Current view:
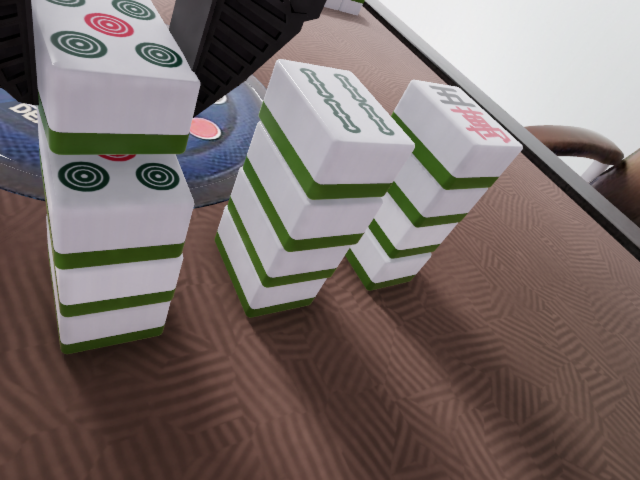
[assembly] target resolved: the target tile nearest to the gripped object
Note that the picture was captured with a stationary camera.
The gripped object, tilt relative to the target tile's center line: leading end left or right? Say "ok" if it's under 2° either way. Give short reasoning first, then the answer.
Leading end at [103, 104]
20 mm back along its center line: [108, 42]
If it were straight, that would be at [107, 41]
The difference has a component of 1.1 px right
At about 4.12 px/mm, that's 1.1 / 4.12 = 0.3 mm
Its tail end leans asin(0.3 / 20) = 1° that way, so its leading end points left
Answer: ok
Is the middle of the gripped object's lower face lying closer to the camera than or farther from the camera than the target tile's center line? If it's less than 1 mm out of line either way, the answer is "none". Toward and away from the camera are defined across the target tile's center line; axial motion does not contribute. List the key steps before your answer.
Leading end at [103, 104], target tile at [114, 147]
Gap along the axis ≈ 4.1 mm
Pushed straight on, it lands at [103, 115]
Its miss has a component of 30.2 px farther from the camera
Scale that way ≈ 1.93 px/mm
Offset = 30.2 / 1.93 = 15.6 mm
Answer: farther
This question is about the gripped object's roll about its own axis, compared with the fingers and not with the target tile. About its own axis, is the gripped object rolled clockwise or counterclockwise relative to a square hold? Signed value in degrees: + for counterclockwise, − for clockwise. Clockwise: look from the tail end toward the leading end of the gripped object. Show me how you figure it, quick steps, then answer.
Across its leading end, its midline runs from [34, 100] to [162, 107]
Square in the fingers, that would run from [34, 96] to [163, 110]
So it's rolled about 5° counterclockwise
Answer: 5
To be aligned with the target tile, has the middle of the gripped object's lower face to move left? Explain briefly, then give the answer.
Leading end at [103, 104], target tile at [114, 147]
Gap along the axis ≈ 4.1 mm
Pushed straight on, it lands at [103, 115]
Its miss has a component of 13.5 px left
Scale that way ≈ 3.69 px/mm
Offset = 13.5 / 3.69 = 3.7 mm
Answer: no
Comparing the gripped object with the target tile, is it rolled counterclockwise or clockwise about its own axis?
counterclockwise
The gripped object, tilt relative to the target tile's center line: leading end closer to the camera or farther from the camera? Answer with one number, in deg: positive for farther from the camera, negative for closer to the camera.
1
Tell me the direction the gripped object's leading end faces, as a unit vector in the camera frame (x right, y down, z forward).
[-0.39, 0.66, 0.65]
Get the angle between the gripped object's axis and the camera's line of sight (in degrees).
57°
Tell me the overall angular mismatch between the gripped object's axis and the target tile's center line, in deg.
1°
